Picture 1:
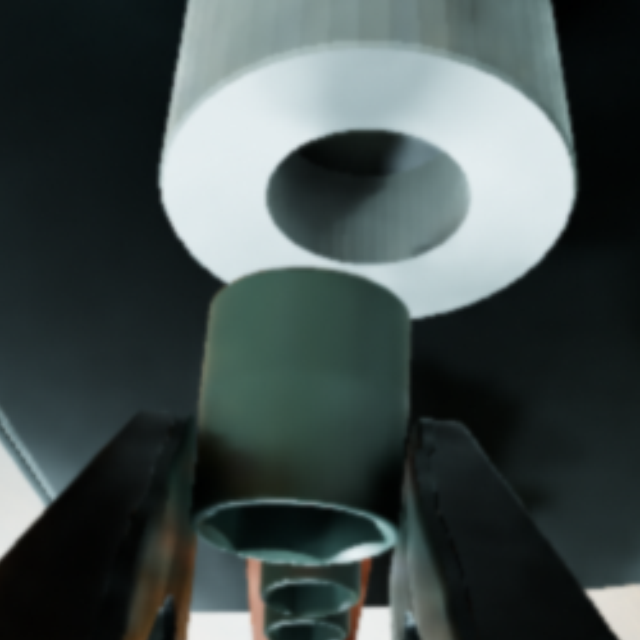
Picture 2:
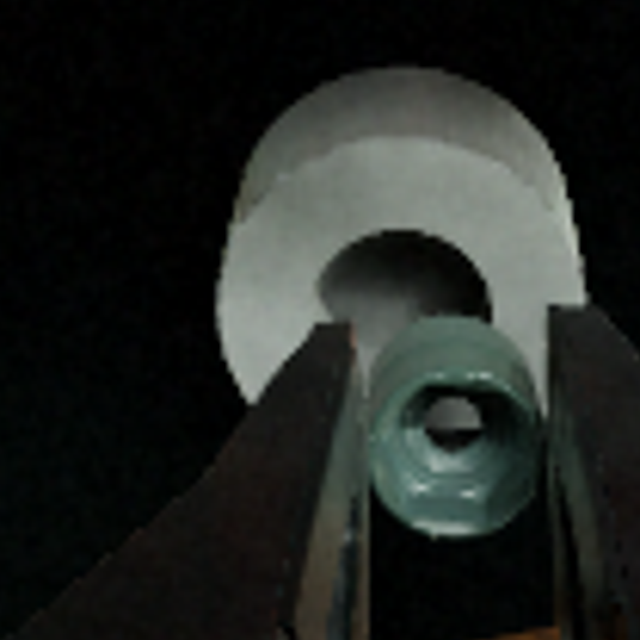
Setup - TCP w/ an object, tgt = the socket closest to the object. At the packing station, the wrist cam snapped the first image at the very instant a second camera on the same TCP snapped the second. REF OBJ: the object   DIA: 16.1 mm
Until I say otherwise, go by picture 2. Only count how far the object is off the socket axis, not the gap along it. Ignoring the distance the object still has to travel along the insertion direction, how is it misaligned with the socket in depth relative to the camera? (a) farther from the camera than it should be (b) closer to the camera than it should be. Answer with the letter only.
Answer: a
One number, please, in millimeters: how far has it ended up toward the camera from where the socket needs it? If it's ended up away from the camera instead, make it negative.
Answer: -2.3 mm
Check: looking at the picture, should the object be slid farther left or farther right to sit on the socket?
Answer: Farther left
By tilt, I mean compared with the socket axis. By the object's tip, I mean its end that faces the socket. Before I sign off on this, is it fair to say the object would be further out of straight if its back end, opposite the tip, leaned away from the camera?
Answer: No
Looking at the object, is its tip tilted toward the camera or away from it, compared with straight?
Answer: away
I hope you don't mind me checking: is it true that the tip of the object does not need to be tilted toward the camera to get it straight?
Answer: No
